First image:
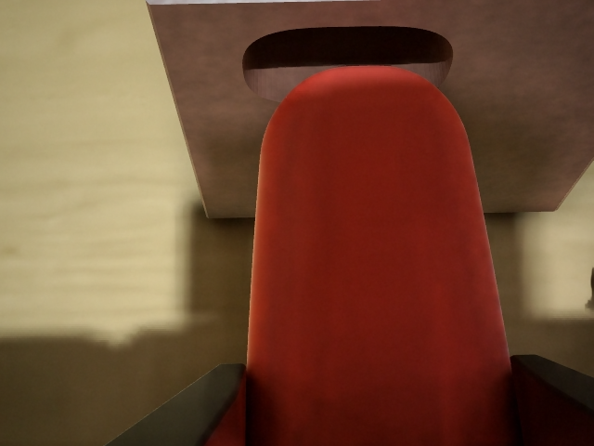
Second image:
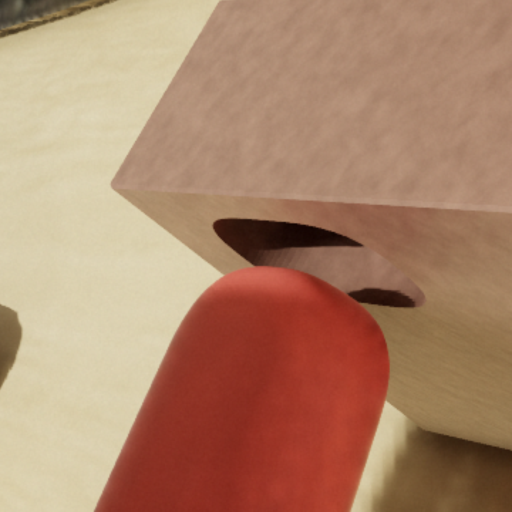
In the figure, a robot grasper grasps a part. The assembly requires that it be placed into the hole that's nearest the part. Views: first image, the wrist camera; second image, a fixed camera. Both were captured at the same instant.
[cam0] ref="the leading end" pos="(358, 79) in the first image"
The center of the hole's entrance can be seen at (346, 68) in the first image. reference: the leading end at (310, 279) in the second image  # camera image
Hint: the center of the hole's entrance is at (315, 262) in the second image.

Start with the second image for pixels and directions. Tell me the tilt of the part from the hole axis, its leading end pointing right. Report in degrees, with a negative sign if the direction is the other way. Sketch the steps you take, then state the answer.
Leading end at (310, 279)
30 mm back along its center line: (228, 489)
If it were straight, that would be at (206, 476)
The difference has a component of 25.6 px right
At about 7.69 px/mm, that's 25.6 / 7.69 = 3.3 mm
Its back end leans asin(3.3 / 30) = 6° that way, so its leading end points left
Final answer: -6
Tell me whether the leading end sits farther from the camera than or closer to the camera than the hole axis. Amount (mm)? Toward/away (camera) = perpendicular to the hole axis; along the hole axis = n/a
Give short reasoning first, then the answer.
The second image: leading end at (310, 279), hole at (315, 262)
The first image: leading end at (358, 79), hole at (346, 68)
Let g be the gap along the axis, d the offset away from the second image's camera, and s the offset to the right in the second image
s ≈ 0.6 mm
In the second image it looks 2.3 mm out along the axis: 0.96 g + 0.28 d = 2.3
In the first image it looks 2.0 mm across the axis (right is positive): -0.87 d + 0.5 s = 2.0
Solving: g = 3.0 mm, d = -2.0 mm
Final answer: closer, 2.0 mm
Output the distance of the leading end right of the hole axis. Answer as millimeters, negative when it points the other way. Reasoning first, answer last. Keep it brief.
Leading end at (310, 279), hole at (315, 262)
Gap along the axis ≈ 2.9 mm
Pushed straight in, it lands at (320, 261)
Its miss has a component of 4.3 px right
Scale that way ≈ 7.28 px/mm
Offset = 4.3 / 7.28 = 0.6 mm
Final answer: +0.6
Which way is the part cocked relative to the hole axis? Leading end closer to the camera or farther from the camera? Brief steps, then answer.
If it were straight, the part would be seen about 74° from end-on
It's seen about 78° from end-on
Its back end leans 78 - 74 = 4° farther from the camera, so its leading end points closer to the camera
Final answer: closer
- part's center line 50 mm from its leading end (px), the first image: (376, 372)
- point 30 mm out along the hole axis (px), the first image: (356, 222)
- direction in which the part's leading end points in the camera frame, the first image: [-0.03, -0.95, 0.31]
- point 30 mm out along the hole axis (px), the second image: (211, 456)
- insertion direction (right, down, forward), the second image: [0.45, -0.83, 0.33]
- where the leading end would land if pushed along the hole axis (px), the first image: (358, 65)
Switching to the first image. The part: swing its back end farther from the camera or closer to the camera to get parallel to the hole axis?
closer
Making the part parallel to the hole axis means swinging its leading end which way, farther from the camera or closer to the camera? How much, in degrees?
farther, 8 degrees
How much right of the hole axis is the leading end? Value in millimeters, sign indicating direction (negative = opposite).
+2.0
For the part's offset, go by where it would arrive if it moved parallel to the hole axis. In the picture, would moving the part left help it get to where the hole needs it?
Yes
